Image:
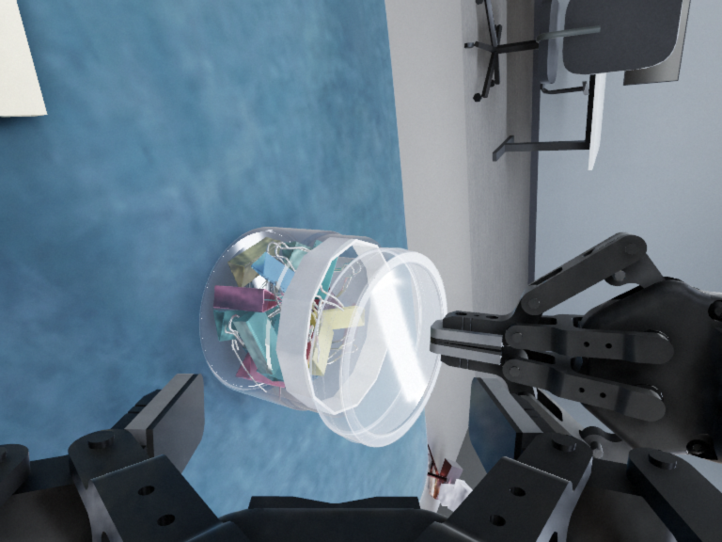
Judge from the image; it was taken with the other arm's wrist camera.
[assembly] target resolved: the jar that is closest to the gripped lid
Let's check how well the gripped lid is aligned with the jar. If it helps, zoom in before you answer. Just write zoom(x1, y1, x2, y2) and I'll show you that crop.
zoom(220, 162, 600, 542)
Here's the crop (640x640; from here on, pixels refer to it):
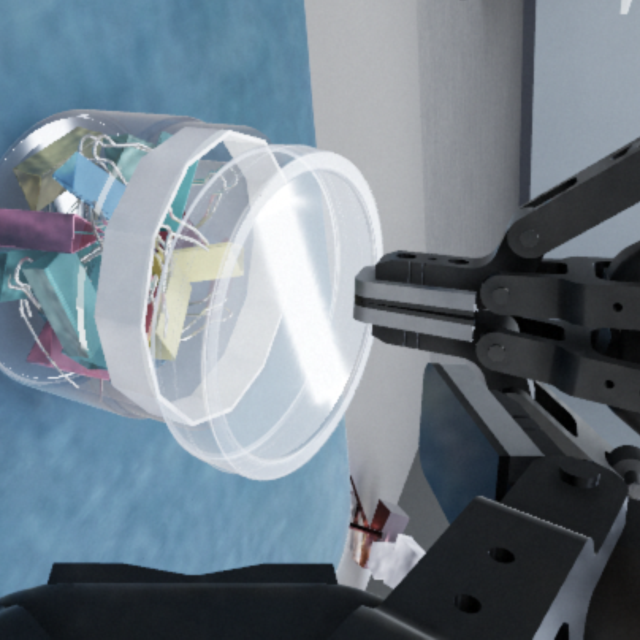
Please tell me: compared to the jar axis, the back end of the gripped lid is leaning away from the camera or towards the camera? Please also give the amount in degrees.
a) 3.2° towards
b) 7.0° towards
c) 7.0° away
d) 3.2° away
b
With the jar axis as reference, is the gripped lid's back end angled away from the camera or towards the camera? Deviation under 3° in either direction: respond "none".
Towards
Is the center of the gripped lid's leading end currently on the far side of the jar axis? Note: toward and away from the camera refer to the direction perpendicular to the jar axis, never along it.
Yes
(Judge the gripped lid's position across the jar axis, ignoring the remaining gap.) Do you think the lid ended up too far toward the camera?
No
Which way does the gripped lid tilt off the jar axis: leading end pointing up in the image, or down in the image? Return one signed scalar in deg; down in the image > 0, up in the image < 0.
-2.6
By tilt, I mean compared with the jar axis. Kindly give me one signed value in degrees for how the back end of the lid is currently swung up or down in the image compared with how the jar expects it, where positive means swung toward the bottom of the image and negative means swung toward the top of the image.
+2.6°
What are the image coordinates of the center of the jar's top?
[230, 276]
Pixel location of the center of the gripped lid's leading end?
[259, 301]
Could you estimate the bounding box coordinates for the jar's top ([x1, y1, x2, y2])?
[144, 133, 292, 425]
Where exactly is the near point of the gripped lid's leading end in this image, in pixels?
[157, 282]
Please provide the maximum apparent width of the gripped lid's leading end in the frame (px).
324
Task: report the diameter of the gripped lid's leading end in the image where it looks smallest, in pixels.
177
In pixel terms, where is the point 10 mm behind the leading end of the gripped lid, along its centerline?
[285, 308]
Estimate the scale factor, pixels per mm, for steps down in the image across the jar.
3.2
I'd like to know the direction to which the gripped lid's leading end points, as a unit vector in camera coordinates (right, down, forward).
[-0.80, -0.12, 0.59]
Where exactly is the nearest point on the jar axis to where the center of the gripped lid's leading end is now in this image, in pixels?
[250, 280]
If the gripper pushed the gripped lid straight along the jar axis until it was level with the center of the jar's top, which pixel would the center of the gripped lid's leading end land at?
[239, 297]
